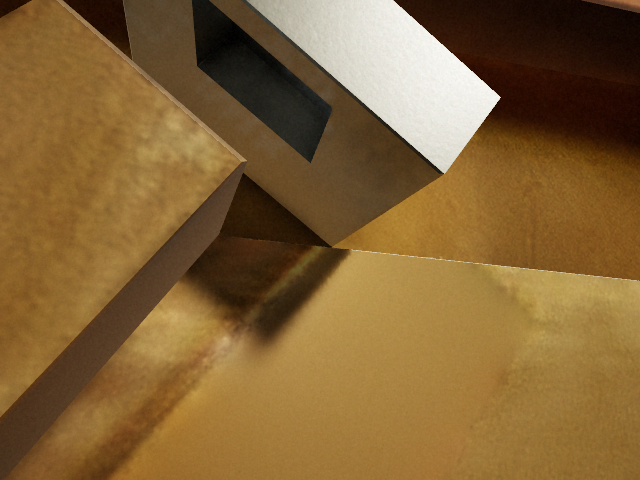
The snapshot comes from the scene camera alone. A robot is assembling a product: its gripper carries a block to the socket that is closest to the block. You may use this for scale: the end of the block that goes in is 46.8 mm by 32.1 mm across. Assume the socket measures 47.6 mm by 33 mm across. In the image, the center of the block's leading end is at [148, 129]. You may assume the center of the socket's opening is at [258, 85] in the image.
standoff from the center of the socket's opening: 36.8 mm
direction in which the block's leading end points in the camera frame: [0.51, -0.67, 0.53]
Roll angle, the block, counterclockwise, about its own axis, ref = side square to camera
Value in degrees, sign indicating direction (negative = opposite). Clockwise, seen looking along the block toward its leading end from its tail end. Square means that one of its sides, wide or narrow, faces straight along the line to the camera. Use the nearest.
18
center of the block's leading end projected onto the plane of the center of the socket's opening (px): [264, 18]
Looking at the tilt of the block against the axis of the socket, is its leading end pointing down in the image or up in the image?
down
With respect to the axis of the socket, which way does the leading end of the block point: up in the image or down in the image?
down
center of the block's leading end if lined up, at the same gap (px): [164, 180]
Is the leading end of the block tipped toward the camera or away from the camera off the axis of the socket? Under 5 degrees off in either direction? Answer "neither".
away
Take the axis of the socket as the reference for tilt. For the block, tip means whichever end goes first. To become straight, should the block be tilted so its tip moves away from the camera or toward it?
It should be tilted so its tip moves toward the camera.
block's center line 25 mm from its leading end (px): [48, 210]
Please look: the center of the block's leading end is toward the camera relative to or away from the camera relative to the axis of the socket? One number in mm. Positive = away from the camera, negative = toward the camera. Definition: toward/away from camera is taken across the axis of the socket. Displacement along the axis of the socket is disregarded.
-24.5
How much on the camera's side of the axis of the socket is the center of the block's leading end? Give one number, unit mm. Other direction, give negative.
24.5
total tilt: 13 degrees
